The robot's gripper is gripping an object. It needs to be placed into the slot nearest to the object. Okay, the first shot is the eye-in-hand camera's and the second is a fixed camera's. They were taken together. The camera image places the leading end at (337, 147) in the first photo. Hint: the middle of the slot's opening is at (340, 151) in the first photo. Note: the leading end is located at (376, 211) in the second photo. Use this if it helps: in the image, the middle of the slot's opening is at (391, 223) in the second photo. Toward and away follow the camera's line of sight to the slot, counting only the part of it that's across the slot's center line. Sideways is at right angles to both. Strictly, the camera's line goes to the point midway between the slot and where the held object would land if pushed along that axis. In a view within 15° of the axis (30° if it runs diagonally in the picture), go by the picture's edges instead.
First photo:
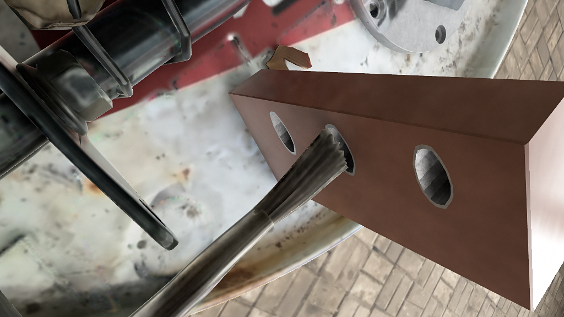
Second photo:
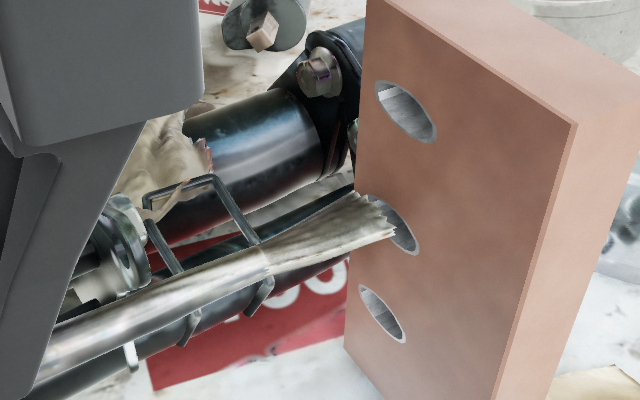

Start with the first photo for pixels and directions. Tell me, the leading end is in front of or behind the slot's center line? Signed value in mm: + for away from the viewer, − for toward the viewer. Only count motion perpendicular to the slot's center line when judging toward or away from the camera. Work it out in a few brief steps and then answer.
The first photo: leading end at (337, 147), slot at (340, 151)
The second photo: leading end at (376, 211), slot at (391, 223)
Let g be the gap along the axis, d the offset away from the first photo's camera, and s the offset downward in the first photo
s ≈ -1.5 mm
In the first photo it looks -0.1 mm out along the axis: 0.88 g + 0.48 d = -0.1
In the second photo it looks -4.0 mm across the axis (down is positive): 0.98 d + 0.19 s = -4.0
Solving: g = 2.0 mm, d = -3.8 mm
=> -3.8
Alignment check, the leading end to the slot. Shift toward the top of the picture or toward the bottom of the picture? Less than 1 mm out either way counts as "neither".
down
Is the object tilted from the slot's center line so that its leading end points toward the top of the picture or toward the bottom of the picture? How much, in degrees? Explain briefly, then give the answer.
Leading end at (337, 147)
50 mm back along its center line: (207, 262)
If it were straight, that would be at (208, 264)
The difference has a component of 2.2 px toward the top of the picture
At about 3.95 px/mm, that's 2.2 / 3.95 = 0.6 mm
Its rear end leans asin(0.6 / 50) = 1° that way, so its leading end points toward the bottom of the picture
=> 1° down
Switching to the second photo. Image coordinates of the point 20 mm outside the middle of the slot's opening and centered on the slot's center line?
(318, 254)
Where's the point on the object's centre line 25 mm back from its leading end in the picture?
(283, 250)
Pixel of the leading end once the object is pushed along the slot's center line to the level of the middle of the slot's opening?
(383, 208)
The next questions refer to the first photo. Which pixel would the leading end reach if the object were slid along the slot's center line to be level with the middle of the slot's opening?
(341, 143)
